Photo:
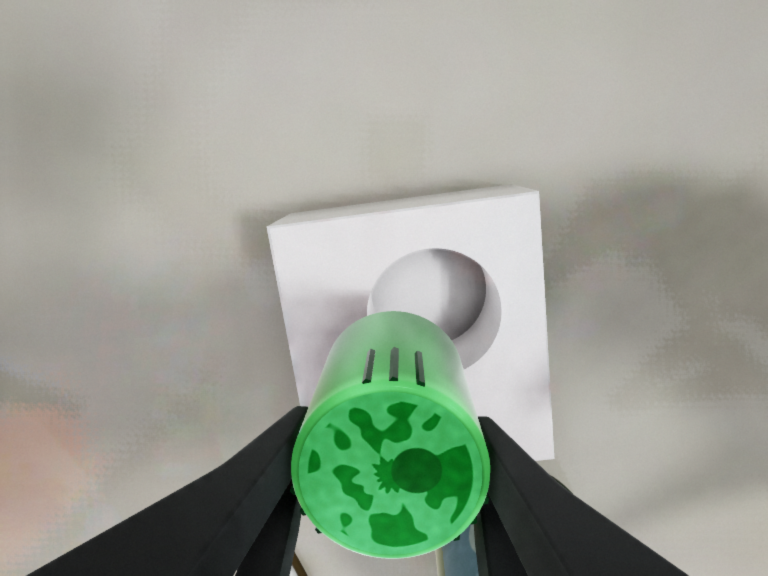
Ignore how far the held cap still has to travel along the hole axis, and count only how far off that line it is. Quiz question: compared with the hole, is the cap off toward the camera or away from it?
Away from it
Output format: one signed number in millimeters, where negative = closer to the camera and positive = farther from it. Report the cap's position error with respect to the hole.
9.9
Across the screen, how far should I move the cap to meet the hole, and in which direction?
13.0 mm to the right
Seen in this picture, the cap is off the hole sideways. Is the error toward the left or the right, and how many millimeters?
Toward the left, 13.0 mm
